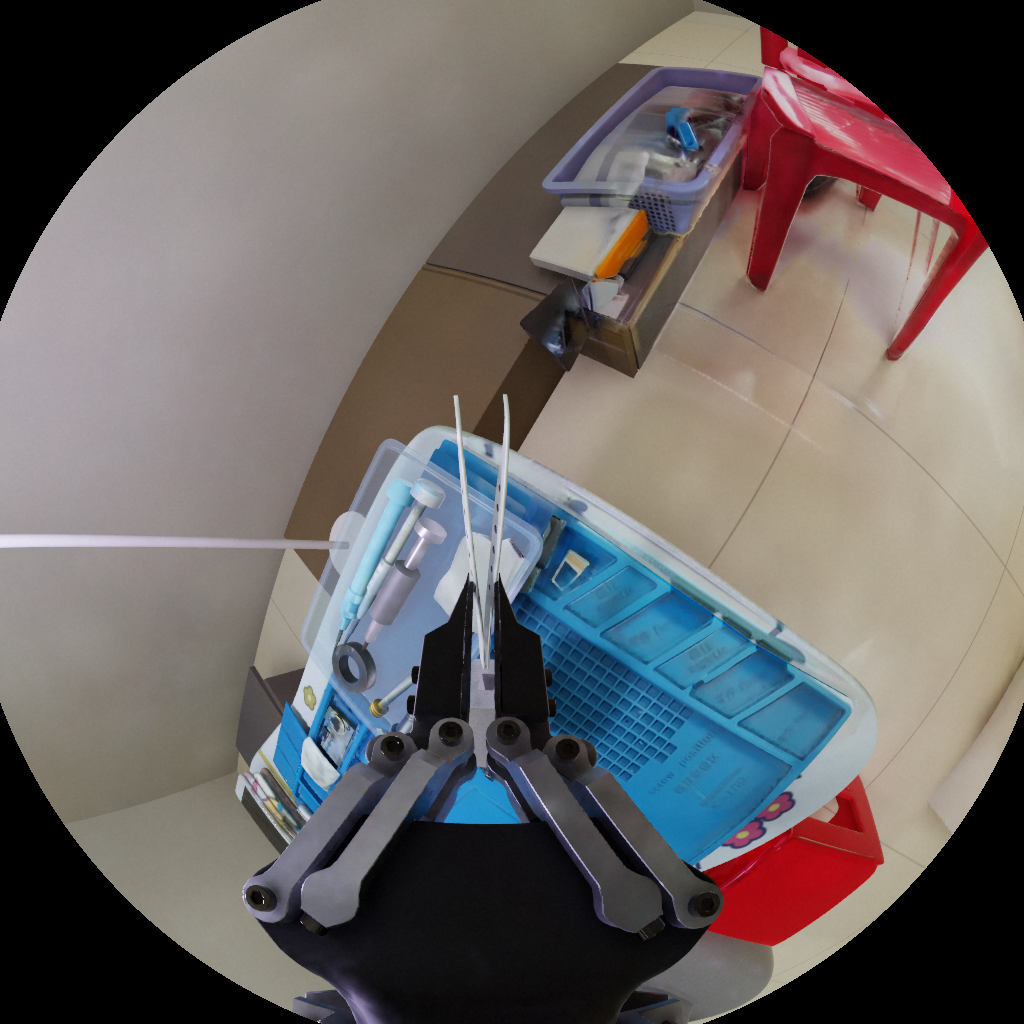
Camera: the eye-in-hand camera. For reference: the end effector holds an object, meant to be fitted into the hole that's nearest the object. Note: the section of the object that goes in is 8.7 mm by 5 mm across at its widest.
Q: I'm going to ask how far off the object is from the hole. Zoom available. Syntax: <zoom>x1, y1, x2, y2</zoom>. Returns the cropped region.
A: <zoom>410, 600, 530, 720</zoom>
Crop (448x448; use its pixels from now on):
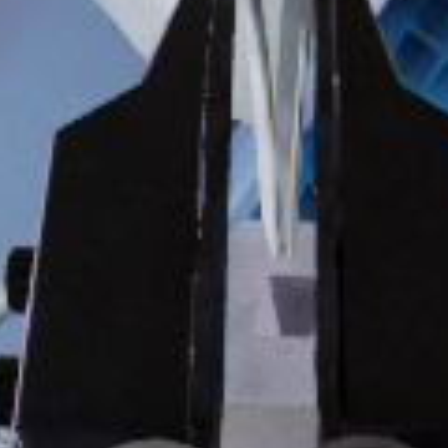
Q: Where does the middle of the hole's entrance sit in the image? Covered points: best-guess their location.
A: [289, 305]
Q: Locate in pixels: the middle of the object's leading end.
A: [279, 234]
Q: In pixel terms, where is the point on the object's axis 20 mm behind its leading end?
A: [277, 114]
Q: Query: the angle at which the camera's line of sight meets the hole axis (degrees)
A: 47.6
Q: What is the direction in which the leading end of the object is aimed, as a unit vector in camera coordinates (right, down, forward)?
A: [-0.04, 0.90, 0.44]
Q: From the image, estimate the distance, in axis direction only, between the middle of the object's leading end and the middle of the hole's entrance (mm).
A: 11.6
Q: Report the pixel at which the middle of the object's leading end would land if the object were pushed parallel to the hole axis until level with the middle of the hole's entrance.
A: [291, 304]
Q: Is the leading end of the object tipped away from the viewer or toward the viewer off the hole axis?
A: away
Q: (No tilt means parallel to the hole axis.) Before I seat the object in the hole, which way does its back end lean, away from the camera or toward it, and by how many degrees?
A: Toward the camera, by 10.2 degrees.
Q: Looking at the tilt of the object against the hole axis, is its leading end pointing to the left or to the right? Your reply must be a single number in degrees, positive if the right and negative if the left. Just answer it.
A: -5.6
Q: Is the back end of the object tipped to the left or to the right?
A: right
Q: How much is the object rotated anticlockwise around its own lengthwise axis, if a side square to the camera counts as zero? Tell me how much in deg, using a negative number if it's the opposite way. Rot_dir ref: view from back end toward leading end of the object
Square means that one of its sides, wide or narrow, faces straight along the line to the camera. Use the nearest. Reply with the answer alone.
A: 10.4
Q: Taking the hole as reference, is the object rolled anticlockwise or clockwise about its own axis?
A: anticlockwise
